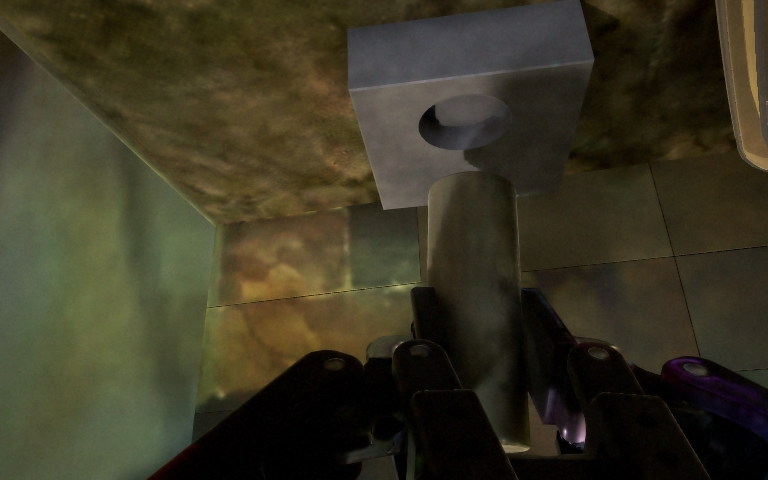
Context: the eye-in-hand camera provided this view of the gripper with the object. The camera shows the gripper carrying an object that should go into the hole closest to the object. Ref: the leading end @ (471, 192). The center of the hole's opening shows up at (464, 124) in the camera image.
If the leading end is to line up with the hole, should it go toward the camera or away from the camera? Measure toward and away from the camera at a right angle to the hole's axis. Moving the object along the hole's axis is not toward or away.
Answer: Toward

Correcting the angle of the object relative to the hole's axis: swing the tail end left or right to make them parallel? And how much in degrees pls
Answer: Right, 5°

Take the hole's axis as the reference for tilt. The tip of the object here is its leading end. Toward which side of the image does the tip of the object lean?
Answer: Right
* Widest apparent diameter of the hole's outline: 94 px
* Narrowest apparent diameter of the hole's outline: 55 px
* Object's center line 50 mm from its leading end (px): (474, 345)
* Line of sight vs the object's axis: 60°
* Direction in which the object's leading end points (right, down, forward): [0.05, -0.90, 0.42]
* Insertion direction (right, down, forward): [-0.04, -0.90, 0.43]
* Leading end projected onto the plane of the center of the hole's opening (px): (465, 134)
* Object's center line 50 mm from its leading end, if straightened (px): (489, 345)
